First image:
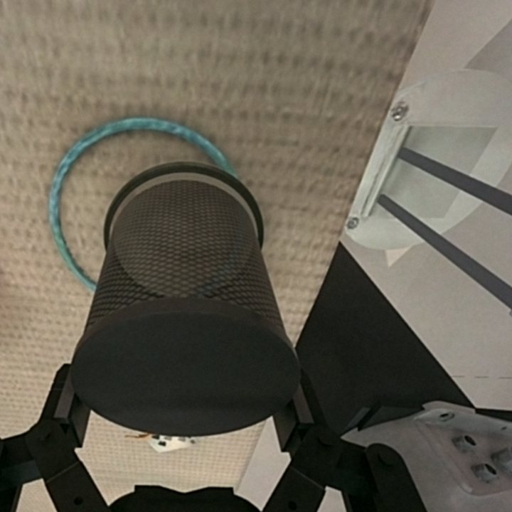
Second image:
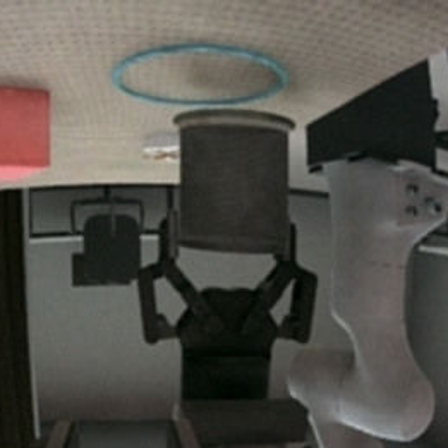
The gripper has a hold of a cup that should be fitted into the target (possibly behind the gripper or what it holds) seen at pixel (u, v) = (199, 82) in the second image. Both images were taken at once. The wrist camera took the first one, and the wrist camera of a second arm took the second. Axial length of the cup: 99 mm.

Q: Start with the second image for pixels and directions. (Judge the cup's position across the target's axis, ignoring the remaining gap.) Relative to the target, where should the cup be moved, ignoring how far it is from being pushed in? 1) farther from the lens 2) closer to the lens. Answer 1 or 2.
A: 1
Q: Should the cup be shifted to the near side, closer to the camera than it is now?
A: No
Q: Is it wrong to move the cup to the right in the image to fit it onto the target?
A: Yes
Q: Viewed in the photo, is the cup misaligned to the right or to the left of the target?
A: Right
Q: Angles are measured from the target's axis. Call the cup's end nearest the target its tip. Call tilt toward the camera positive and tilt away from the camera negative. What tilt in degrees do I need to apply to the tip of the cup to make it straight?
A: -7°
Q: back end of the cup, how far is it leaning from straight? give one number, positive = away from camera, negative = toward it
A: +7°
